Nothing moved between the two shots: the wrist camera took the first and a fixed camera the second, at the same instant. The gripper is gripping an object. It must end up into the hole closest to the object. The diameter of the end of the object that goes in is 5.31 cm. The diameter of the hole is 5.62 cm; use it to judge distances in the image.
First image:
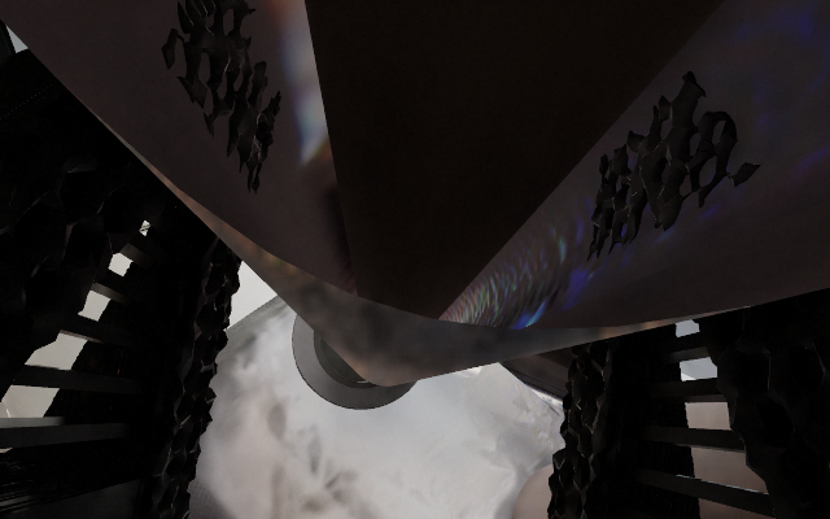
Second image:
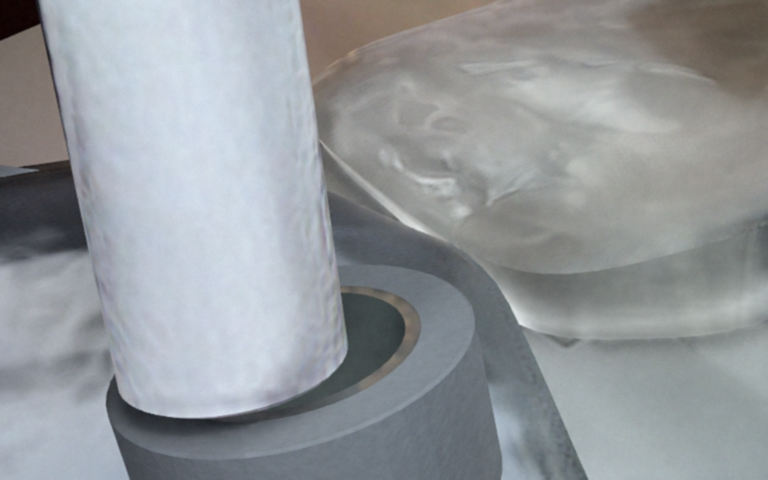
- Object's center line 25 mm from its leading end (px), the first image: (389, 338)
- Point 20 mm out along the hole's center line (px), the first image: (366, 333)
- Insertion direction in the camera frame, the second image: [0.20, 0.90, 0.39]
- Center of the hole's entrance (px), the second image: (289, 347)
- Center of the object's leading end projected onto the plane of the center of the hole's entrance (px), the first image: (387, 342)
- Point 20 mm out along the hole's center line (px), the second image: (269, 272)
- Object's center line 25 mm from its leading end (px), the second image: (216, 264)
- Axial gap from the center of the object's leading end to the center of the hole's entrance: 3 mm
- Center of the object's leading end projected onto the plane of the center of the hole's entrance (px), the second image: (237, 377)

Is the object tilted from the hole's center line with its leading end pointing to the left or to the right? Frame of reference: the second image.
Left

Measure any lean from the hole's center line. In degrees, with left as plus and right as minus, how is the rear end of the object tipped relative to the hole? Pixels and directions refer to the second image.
-5.5°

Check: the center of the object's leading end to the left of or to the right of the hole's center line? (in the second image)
Left

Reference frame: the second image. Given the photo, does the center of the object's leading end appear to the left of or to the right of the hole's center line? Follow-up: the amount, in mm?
13 mm left
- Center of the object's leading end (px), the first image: (387, 342)
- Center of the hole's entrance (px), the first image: (364, 336)
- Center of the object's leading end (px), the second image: (234, 366)

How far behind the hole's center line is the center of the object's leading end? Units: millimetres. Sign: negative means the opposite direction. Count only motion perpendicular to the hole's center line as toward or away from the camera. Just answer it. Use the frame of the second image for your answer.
-8

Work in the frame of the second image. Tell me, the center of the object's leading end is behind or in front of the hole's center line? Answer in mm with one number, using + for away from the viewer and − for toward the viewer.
-8

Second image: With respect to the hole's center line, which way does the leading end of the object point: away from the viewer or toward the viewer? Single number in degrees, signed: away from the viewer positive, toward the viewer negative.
-2.8
